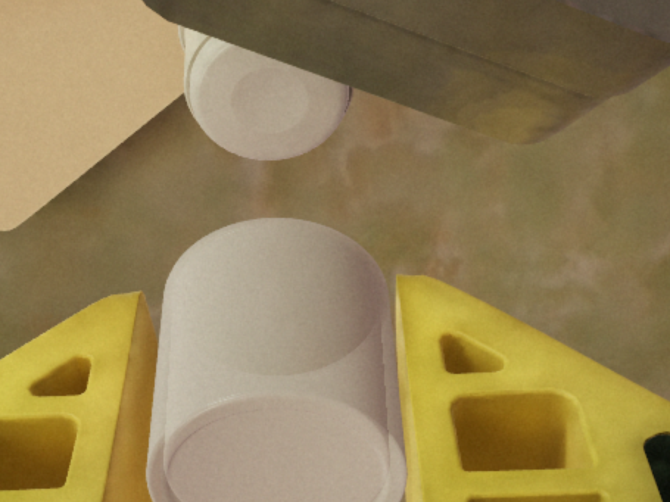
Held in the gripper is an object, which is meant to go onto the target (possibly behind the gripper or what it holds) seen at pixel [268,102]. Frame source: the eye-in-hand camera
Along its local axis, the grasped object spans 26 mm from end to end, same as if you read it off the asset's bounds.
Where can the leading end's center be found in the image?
[276, 302]
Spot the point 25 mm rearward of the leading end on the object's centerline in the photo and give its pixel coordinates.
[276, 474]
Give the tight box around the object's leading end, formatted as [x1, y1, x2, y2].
[163, 215, 388, 380]
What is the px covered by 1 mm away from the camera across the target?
6.5
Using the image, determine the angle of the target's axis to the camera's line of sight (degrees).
34°
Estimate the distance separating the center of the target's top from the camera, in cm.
17.2 cm
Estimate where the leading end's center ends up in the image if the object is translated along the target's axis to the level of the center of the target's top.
[277, 132]
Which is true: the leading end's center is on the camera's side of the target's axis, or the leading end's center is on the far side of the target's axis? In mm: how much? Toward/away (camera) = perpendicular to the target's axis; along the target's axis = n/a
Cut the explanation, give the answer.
far side, 4.7 mm
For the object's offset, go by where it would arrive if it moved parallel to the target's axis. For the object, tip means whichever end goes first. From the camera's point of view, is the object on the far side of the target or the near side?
The far side
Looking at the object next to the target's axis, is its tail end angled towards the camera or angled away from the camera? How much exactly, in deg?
away, 1°
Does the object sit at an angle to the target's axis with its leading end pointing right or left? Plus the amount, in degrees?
0°
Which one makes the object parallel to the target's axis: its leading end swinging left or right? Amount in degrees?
0°
